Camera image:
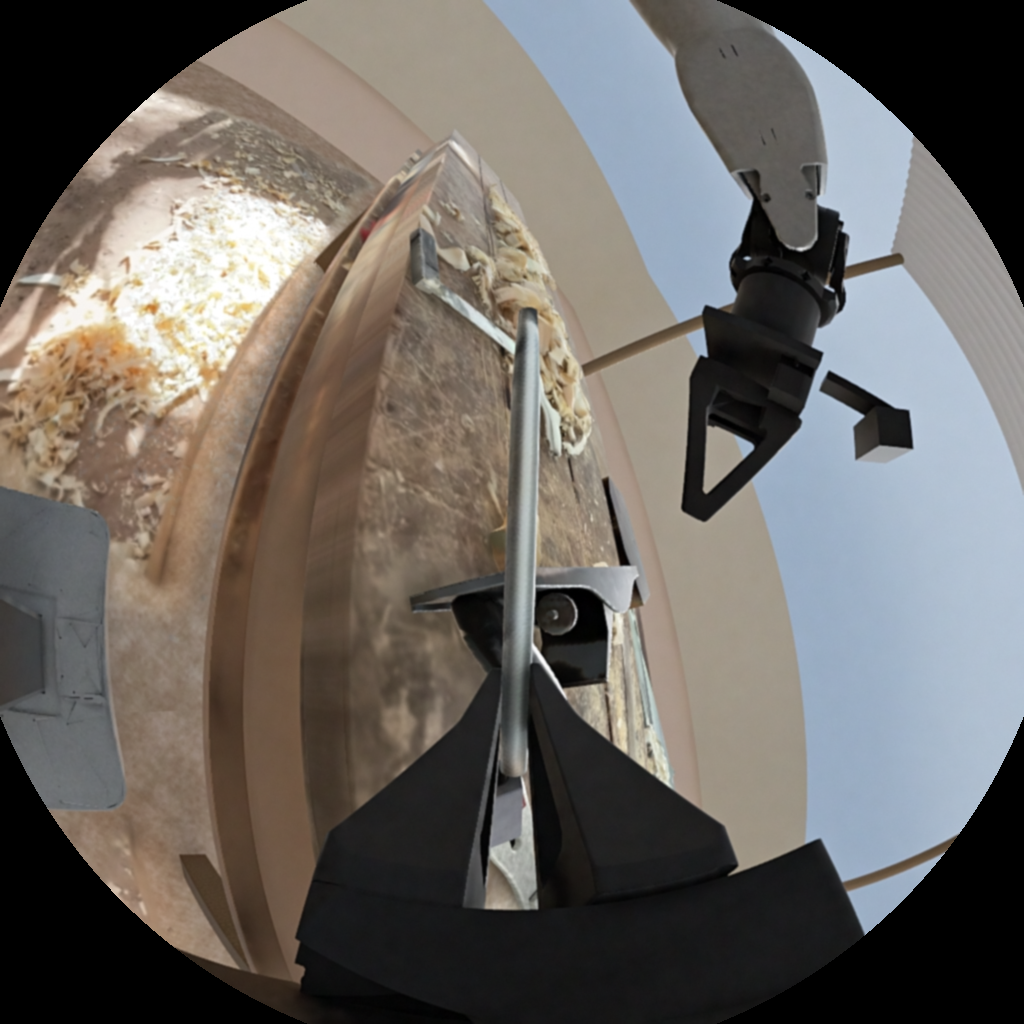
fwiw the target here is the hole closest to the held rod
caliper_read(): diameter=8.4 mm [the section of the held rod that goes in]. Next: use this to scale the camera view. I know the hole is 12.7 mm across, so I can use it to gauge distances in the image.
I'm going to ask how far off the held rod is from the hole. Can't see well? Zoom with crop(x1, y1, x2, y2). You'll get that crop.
crop(450, 690, 600, 840)
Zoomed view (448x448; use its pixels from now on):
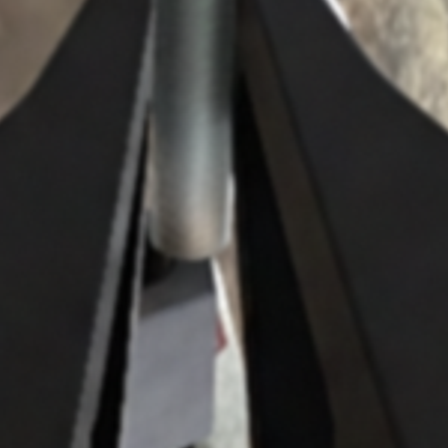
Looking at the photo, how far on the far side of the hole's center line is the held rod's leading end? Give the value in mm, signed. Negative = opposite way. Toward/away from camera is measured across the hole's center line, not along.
+1
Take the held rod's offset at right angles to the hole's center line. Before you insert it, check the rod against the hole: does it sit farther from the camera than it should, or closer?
Farther
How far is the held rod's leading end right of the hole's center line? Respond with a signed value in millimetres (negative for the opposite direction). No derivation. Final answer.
+8
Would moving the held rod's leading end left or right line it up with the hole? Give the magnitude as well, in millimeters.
8 mm left
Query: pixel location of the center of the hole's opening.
(108, 257)
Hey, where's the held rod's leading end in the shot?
(189, 242)
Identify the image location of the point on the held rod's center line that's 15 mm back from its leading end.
(194, 128)
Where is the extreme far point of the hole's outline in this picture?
(110, 225)
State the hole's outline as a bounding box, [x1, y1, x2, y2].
[48, 225, 169, 291]
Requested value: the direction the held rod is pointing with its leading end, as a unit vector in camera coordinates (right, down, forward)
[-0.03, 1.00, -0.06]
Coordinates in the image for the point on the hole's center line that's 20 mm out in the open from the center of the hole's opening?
(107, 102)
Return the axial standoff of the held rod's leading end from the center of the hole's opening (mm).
1
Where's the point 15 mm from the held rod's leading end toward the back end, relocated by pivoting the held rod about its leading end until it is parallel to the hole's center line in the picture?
(191, 128)
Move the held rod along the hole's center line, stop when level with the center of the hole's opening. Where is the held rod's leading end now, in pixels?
(188, 252)
